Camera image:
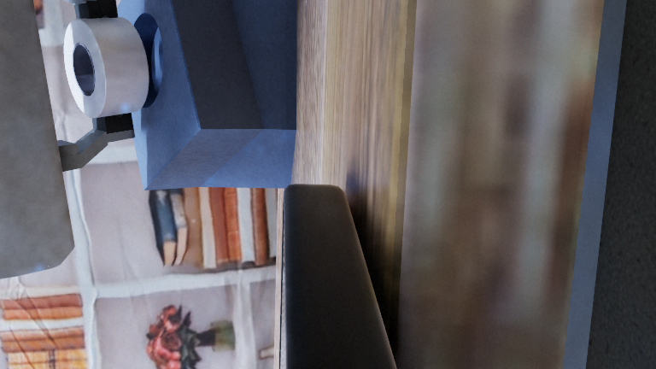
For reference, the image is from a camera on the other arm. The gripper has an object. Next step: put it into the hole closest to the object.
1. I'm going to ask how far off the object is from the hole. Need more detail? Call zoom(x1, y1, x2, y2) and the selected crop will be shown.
zoom(20, 0, 230, 210)
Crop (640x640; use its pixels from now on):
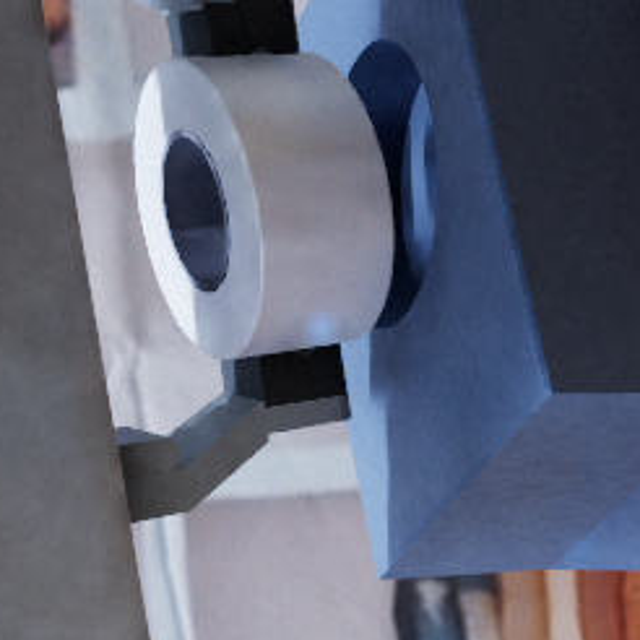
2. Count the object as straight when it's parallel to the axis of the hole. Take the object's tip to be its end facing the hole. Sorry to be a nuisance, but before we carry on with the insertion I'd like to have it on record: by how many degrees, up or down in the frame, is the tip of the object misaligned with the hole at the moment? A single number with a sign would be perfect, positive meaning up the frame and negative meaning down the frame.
+8.2°
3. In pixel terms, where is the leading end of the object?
(325, 199)
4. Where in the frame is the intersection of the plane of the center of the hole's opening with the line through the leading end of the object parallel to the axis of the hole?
(382, 202)
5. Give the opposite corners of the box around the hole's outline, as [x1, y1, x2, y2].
[329, 39, 437, 328]
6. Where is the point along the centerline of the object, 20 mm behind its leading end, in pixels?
(220, 209)
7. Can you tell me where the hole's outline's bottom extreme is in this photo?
(378, 328)
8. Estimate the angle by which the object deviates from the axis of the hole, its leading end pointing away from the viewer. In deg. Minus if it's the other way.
5.5
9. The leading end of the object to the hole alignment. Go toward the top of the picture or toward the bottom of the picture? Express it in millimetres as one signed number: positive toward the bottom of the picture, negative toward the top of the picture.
-3.2
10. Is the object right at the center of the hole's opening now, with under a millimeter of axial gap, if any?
No
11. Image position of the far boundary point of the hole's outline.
(329, 182)
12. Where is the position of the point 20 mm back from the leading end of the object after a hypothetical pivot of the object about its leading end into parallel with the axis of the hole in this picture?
(215, 192)
